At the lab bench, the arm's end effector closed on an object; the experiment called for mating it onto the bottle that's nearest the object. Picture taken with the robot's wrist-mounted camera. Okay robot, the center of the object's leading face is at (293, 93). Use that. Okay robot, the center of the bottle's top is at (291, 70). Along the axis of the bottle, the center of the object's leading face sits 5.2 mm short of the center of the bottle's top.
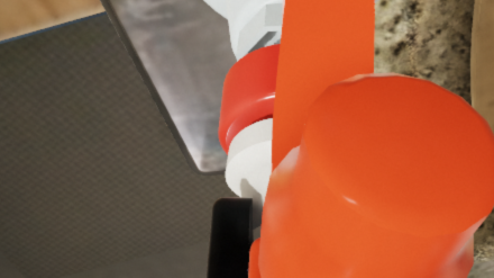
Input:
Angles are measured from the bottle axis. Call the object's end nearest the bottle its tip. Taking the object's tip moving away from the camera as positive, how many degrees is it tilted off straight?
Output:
-12°
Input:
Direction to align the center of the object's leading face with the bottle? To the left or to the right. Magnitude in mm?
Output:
0 mm
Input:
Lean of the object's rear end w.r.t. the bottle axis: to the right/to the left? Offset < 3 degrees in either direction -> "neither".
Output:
neither
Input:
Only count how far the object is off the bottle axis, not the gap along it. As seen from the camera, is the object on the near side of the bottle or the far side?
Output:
far
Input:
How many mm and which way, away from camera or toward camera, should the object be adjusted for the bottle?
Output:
3 mm toward the camera.
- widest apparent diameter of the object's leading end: 138 px
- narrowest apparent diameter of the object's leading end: 92 px
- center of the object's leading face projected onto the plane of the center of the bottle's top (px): (293, 80)
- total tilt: 12 degrees
